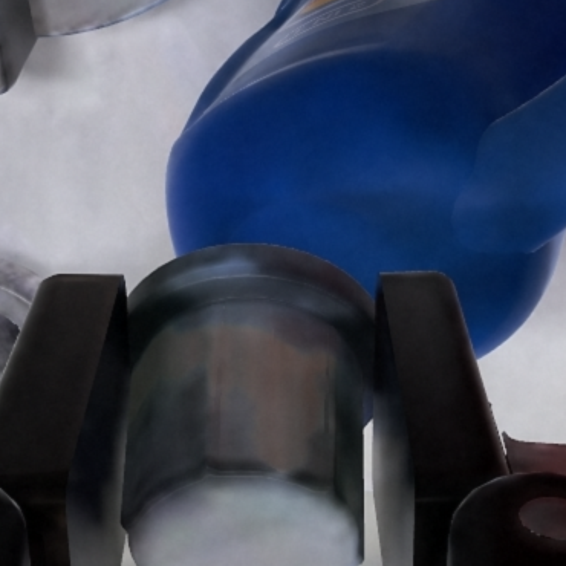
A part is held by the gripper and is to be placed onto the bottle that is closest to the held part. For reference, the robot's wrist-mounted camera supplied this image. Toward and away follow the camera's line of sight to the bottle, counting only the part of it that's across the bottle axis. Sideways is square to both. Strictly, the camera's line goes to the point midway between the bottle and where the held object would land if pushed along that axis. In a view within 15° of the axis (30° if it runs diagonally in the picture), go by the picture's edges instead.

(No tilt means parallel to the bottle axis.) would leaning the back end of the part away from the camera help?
no
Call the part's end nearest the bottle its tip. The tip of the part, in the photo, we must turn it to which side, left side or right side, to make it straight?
right
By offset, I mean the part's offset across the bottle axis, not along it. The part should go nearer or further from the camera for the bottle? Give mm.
Further, 8 mm.
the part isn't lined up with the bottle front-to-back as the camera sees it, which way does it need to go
back, away from the camera
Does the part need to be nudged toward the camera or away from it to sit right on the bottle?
Away from it
